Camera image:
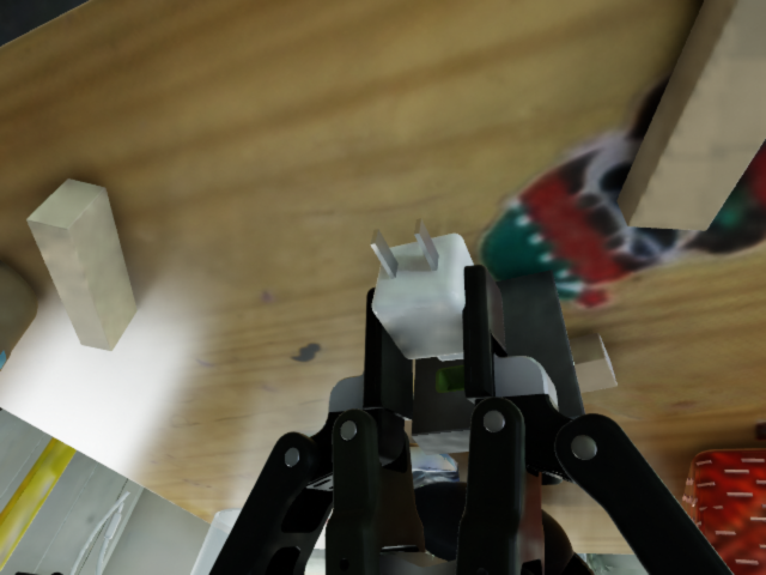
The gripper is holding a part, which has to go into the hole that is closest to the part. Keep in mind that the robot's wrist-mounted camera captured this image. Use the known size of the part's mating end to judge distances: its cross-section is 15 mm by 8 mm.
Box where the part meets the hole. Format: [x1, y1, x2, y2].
[370, 220, 570, 420]
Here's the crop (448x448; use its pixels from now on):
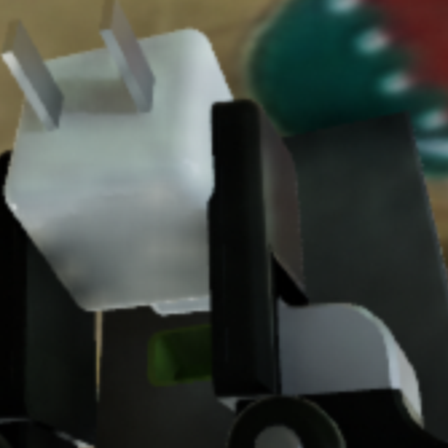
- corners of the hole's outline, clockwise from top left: (154,335), (251,320), (254,369), (154,383)
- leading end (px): (202,293)
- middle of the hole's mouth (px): (203,352)
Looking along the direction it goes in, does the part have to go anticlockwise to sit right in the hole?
Yes
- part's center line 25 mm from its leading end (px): (148,192)
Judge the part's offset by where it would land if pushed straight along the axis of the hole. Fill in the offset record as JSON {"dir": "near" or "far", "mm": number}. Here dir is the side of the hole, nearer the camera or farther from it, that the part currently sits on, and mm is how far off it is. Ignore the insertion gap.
{"dir": "far", "mm": 3}
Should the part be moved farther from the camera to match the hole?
No
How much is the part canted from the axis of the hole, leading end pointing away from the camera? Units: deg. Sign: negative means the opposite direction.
0.5
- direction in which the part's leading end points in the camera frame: [0.41, 0.65, 0.64]
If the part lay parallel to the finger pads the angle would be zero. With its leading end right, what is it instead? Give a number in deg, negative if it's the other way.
-1.1
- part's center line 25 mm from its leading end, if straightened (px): (150,190)
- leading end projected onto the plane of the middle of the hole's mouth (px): (219,327)
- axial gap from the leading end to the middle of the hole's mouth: 0.009 m
